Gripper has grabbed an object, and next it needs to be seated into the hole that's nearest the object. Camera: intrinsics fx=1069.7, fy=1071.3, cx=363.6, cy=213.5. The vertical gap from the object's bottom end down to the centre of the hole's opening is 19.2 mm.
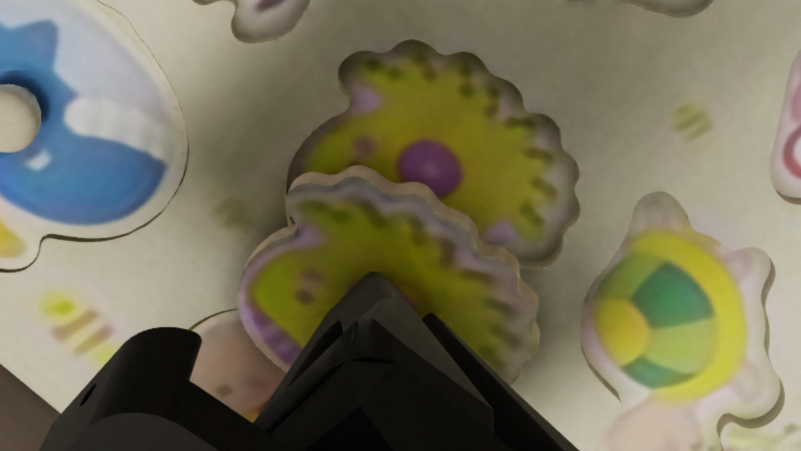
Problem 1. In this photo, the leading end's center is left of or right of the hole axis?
left
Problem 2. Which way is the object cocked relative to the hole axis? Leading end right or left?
right
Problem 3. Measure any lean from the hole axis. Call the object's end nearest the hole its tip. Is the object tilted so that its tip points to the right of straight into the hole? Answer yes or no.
yes
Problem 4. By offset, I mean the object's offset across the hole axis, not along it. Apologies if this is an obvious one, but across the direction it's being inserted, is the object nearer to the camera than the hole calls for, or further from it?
further
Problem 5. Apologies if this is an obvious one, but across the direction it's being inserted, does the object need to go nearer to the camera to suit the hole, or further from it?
nearer
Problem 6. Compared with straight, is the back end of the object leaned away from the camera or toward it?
Away from the camera
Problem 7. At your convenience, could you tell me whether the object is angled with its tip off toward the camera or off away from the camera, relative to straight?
Toward
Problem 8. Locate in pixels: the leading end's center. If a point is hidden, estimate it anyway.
[385, 294]
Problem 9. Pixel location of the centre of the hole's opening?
[430, 182]
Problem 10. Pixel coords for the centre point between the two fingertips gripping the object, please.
[383, 317]
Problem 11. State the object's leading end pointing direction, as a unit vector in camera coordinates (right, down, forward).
[0.21, -0.61, 0.77]
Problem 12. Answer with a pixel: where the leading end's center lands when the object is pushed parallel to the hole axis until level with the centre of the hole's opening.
[389, 247]
